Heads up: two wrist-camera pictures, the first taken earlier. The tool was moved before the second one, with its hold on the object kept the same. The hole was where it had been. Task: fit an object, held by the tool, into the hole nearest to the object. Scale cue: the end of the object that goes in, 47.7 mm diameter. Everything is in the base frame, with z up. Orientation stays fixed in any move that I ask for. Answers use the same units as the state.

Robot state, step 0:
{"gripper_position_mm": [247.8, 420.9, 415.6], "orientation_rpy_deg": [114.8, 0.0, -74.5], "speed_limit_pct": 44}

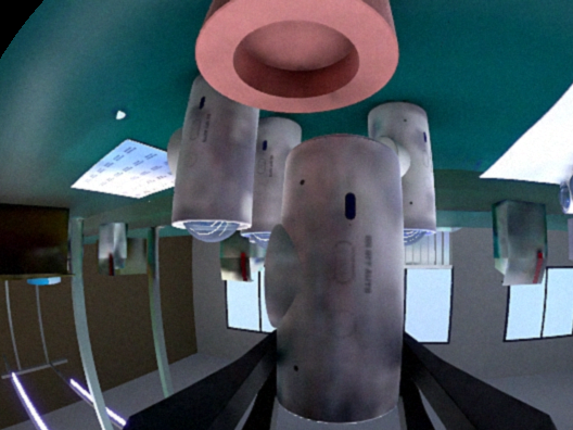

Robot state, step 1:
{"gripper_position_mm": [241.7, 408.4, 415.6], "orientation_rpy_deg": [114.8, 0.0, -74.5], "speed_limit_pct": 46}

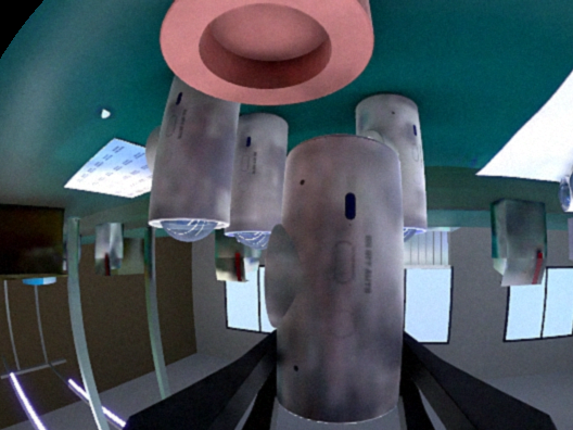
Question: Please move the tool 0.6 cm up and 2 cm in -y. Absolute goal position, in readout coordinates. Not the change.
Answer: [241.7, 388.4, 421.6]
